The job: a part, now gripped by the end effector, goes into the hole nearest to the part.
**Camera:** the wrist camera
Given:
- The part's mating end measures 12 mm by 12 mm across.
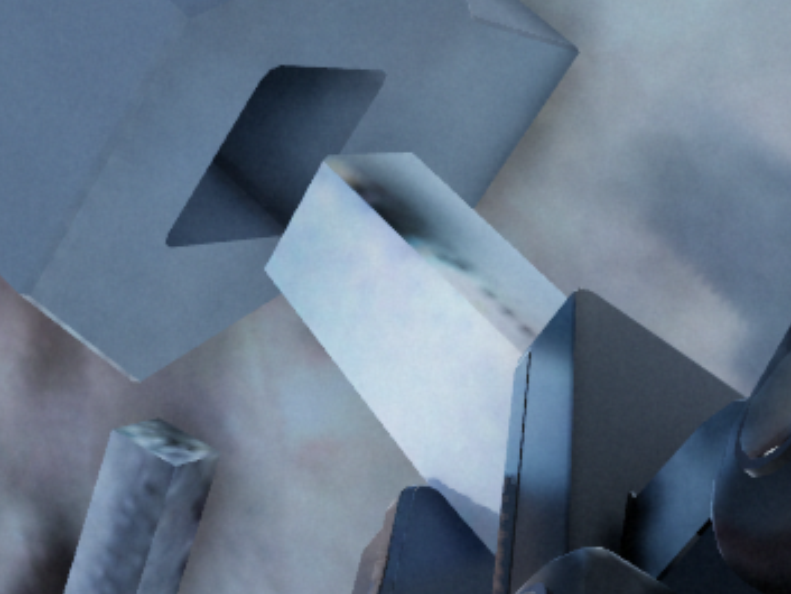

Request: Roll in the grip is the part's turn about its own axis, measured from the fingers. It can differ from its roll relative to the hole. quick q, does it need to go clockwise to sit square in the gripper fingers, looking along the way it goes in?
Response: yes
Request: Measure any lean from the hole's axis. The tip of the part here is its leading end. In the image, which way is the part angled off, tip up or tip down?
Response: Tip up
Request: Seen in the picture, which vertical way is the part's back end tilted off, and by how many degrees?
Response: Down, 5°
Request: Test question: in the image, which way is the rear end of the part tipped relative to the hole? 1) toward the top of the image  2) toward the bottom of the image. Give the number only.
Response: 2
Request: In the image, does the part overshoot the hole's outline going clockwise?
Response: No.
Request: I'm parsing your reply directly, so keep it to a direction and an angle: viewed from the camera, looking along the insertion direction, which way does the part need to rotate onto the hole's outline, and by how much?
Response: clockwise 4°
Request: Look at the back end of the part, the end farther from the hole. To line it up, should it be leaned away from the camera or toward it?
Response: Away
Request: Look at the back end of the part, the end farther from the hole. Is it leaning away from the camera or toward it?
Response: Toward it
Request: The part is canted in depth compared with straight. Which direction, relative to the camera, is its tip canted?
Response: Away from the camera
